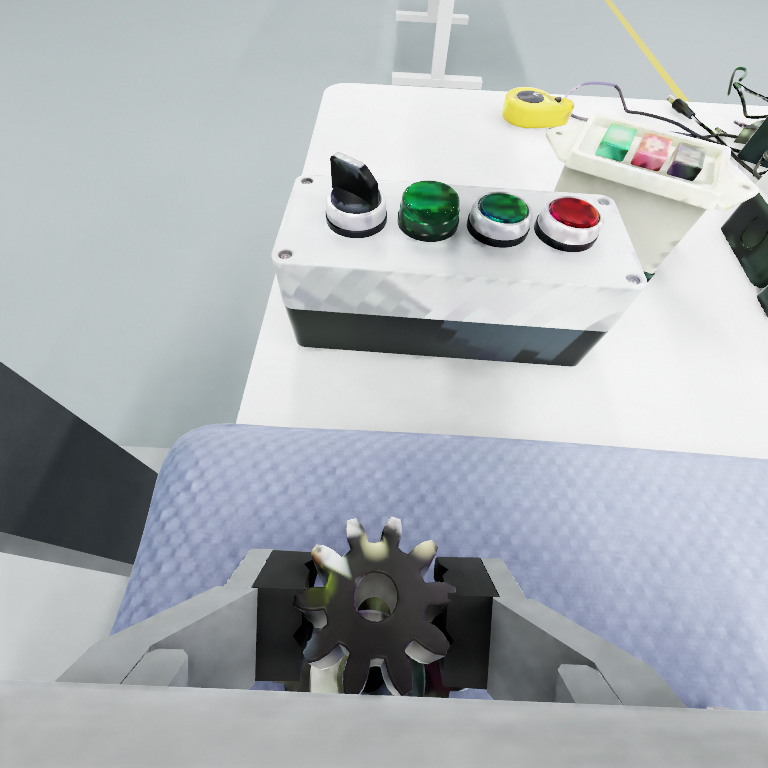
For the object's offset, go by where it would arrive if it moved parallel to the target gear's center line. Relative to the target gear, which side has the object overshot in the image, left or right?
Right
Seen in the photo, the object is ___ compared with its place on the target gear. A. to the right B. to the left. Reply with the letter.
A
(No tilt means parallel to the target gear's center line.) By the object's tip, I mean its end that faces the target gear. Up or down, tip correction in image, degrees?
Up 7°
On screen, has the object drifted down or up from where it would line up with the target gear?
Up
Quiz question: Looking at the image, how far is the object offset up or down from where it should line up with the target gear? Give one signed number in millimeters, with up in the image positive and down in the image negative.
+12.2 mm
